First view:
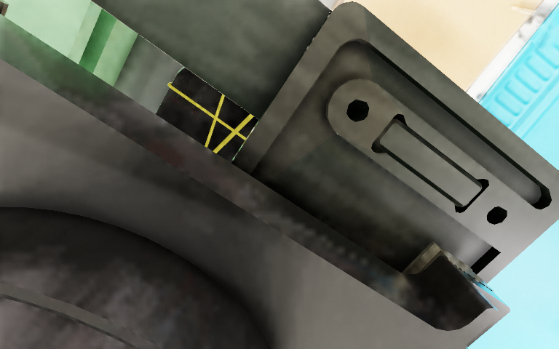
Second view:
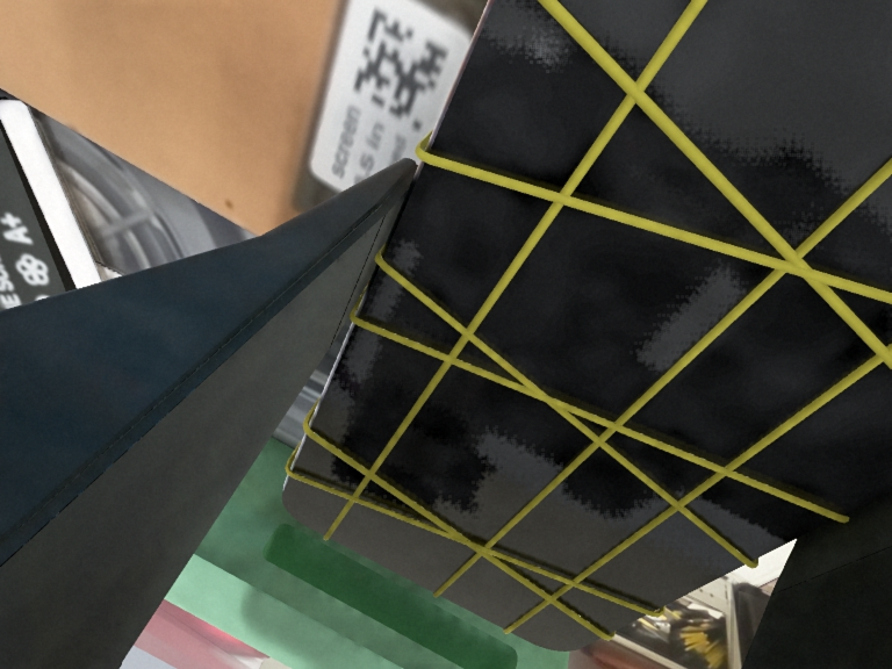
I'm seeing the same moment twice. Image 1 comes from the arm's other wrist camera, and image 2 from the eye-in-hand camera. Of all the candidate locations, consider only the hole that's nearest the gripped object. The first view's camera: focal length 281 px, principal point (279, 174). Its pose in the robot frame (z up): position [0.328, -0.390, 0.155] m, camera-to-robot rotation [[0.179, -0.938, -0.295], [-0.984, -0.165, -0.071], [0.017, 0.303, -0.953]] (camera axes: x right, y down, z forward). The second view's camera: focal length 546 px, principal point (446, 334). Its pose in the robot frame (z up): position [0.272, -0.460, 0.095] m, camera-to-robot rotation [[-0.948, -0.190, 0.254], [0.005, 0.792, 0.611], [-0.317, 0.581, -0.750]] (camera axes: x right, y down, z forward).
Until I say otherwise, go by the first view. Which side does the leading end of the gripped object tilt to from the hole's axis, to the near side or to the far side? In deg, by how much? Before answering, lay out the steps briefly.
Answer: If it were straight, the gripped object would be seen about 74° from end-on
It's seen about 76° from end-on
Its rear end leans 76 - 74 = 2° to the far side, so its leading end points to the near side
Answer: Near side, 2°
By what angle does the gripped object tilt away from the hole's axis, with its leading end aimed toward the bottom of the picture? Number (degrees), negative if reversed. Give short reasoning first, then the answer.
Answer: Leading end at (144, 130)
10 mm back along its center line: (165, 143)
If it were straight, that would be at (165, 143)
The difference has a component of 0.2 px toward the bottom of the picture
At about 2.31 px/mm, that's 0.2 / 2.31 = 0.1 mm
Its rear end leans asin(0.1 / 10) = 1° that way, so its leading end points toward the top of the picture
Answer: -1
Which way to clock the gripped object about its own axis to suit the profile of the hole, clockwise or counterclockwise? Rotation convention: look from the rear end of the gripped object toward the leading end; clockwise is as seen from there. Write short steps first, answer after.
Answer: Across its leading end, its midline runs from (114, 186) to (178, 67)
Matched to the hole, that would run from (113, 187) to (179, 67)
So it's rolled about 2° counterclockwise
Answer: Clockwise
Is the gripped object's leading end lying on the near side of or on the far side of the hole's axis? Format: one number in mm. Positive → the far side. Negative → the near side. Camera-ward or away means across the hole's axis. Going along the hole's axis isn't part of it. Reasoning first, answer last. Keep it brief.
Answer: The first view: leading end at (144, 130), hole at (76, 90)
The second view: leading end at (423, 571), hole at (392, 605)
Let g be the gap along the axis, d the offset away from the first view's camera, and s the offset downward in the first view
s ≈ -0.2 mm
In the first view it looks 26.9 mm out along the axis: 0.89 g + 0.45 d = 26.9
In the second view it looks 9.7 mm out along the axis: 0.41 g + 0.91 d = 9.7
Solving: g = 32.2 mm, d = -3.8 mm
Answer: -3.8
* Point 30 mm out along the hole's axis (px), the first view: (141, 130)
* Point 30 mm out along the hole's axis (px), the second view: (431, 564)
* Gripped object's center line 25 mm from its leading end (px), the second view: (468, 525)
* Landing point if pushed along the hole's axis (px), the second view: (382, 614)
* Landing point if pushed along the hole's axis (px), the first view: (72, 87)
